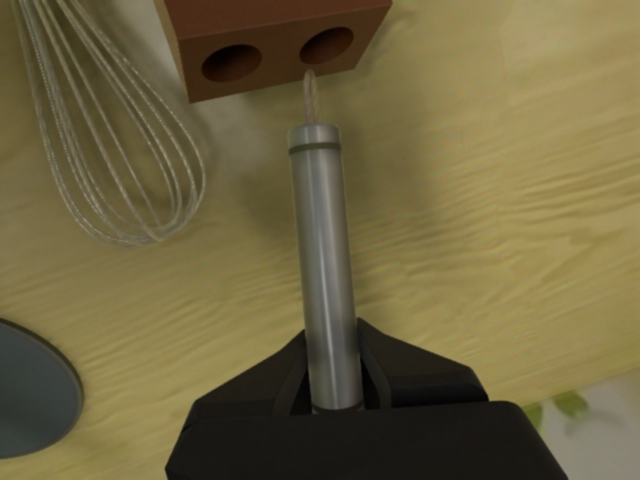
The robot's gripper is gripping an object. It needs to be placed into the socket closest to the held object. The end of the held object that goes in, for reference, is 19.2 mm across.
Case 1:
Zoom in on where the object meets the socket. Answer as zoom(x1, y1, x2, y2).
zoom(150, 0, 460, 310)
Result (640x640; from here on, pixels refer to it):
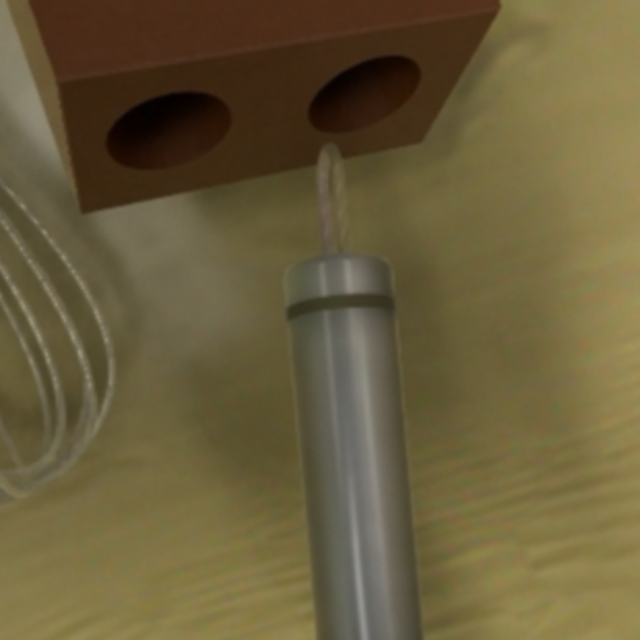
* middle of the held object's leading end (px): (326, 145)

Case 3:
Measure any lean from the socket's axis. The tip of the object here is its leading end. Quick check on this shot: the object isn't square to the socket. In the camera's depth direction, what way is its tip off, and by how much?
Toward the camera, 2°
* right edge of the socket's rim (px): (420, 71)
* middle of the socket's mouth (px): (364, 96)
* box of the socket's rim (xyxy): [308, 55, 420, 133]
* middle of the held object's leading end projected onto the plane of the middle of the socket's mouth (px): (317, 119)
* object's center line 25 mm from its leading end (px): (339, 291)
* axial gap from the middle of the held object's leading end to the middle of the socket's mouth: 4.9 mm

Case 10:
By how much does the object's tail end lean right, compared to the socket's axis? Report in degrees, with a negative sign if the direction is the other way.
-15

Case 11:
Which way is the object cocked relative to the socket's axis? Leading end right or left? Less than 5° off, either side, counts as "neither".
right
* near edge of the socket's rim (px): (355, 65)
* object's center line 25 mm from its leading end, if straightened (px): (375, 280)
